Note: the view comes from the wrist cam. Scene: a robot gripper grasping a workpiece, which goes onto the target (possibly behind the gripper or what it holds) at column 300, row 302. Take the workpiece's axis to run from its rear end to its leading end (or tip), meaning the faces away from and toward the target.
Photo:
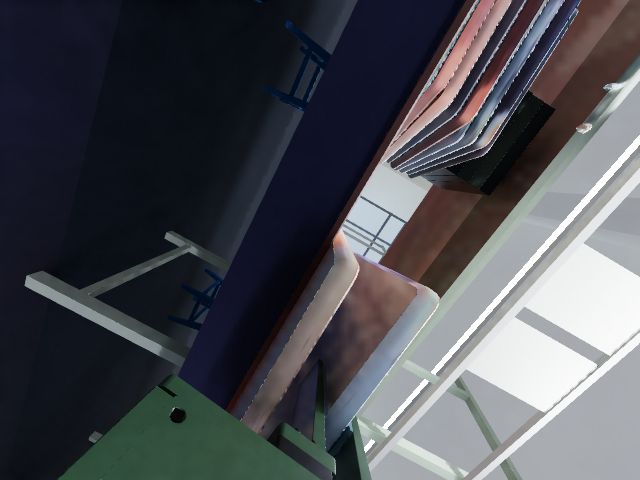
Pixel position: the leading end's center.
[319, 322]

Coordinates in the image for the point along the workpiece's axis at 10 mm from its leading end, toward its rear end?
[326, 327]

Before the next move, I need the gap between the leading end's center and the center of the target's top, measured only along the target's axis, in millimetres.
30

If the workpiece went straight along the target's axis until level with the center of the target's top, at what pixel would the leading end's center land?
[296, 309]

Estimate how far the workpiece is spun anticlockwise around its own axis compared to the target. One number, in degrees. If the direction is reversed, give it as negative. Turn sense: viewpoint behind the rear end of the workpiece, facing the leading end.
-8

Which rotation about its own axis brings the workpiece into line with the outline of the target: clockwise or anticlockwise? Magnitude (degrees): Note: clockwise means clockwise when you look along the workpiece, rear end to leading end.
8° anticlockwise

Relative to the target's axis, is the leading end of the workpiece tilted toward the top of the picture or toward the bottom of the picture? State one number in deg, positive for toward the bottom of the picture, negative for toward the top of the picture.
-7

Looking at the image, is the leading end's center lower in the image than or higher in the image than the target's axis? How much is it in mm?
9 mm lower

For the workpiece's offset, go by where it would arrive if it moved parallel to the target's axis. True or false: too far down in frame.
True

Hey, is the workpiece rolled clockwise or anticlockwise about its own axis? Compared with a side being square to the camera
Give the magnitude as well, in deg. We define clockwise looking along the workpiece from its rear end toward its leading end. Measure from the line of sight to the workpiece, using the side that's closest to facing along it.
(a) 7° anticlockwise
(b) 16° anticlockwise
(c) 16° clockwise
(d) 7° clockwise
b
